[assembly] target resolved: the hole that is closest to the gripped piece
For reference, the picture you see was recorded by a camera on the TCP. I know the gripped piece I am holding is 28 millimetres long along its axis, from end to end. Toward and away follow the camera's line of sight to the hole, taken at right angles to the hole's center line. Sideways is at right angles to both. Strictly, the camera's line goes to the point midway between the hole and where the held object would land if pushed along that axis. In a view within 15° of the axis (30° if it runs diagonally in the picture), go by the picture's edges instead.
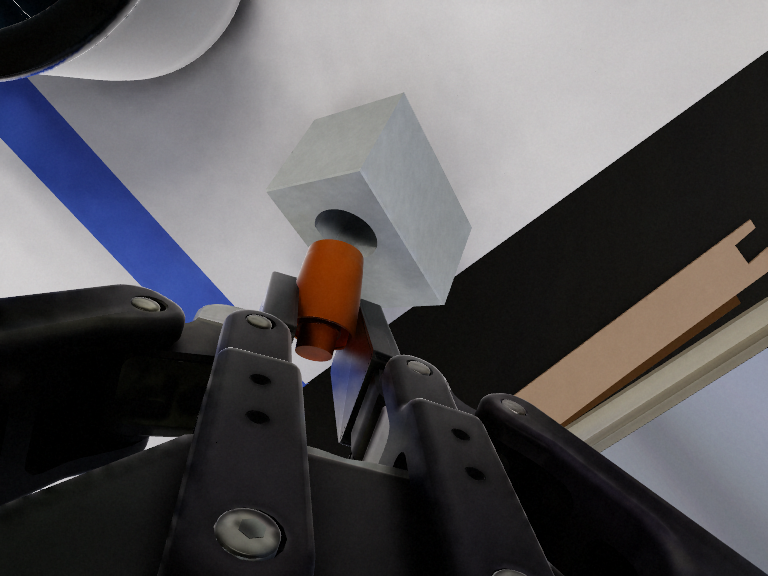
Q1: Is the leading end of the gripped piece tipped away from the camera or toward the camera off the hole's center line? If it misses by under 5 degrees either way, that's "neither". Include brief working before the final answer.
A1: Leading end at (336, 255)
20 mm back along its center line: (320, 323)
If it were straight, that would be at (304, 314)
The difference has a component of 2.0 px away from the camera
At about 2.01 px/mm, that's 2.0 / 2.01 = 1.0 mm
Its tail end leans asin(1.0 / 20) = 3° that way, so its leading end points toward the camera
=> neither

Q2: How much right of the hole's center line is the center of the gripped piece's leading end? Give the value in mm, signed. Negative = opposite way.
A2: 0.4

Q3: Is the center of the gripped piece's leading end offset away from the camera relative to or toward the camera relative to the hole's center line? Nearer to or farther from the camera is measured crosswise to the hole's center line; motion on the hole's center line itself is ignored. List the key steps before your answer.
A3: Leading end at (336, 255), hole at (345, 234)
Gap along the axis ≈ 10.0 mm
Pushed straight in, it lands at (350, 229)
Its miss has a component of 6.9 px toward the camera
Scale that way ≈ 2.27 px/mm
Offset = 6.9 / 2.27 = 3.0 mm
=> Toward

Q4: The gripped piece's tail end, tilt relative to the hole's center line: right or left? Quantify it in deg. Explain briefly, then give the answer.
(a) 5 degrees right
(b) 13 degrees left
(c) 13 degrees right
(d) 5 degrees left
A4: Leading end at (336, 255)
20 mm back along its center line: (320, 323)
If it were straight, that would be at (304, 314)
The difference has a component of 18.3 px right
At about 4.13 px/mm, that's 18.3 / 4.13 = 4.4 mm
Its tail end leans asin(4.4 / 20) = 13° that way, so its leading end points left
=> c
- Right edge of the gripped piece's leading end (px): (363, 263)
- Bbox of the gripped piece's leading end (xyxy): [307, 238, 364, 270]
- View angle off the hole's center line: 52 degrees
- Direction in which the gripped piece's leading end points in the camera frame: [0.15, -0.86, 0.50]
